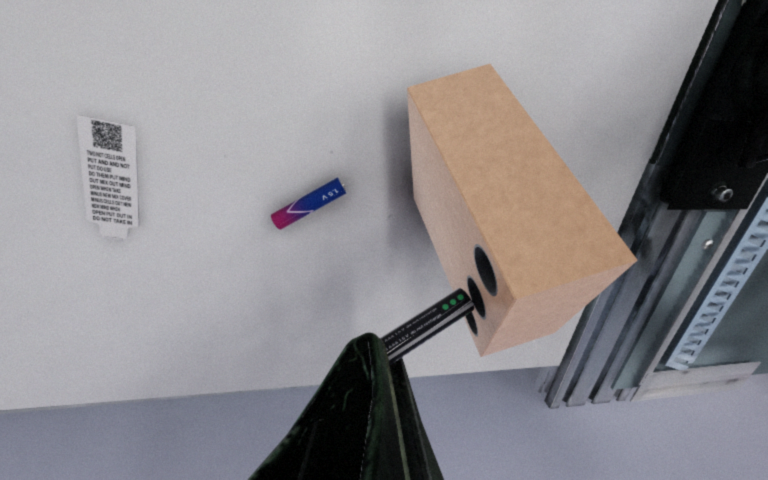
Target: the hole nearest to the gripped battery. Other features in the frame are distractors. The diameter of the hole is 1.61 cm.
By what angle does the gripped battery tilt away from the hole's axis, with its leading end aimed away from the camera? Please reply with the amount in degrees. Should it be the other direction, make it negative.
5
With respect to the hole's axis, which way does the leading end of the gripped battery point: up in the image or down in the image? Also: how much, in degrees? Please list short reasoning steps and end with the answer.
Leading end at [466, 298]
30 mm back along its center line: [402, 339]
If it were straight, that would be at [394, 321]
The difference has a component of 19.8 px down in the image
At about 2.68 px/mm, that's 19.8 / 2.68 = 7.4 mm
Its back end leans asin(7.4 / 30) = 14° that way, so its leading end points up in the image
Answer: up, 14°
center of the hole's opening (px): [476, 297]
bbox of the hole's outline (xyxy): [467, 277, 485, 317]
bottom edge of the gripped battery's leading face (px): [474, 309]
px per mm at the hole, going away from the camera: 0.6
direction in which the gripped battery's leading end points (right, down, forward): [0.85, -0.49, 0.18]
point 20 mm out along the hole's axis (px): [427, 312]
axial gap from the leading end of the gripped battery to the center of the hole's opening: 3.5 mm
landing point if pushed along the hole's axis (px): [475, 295]
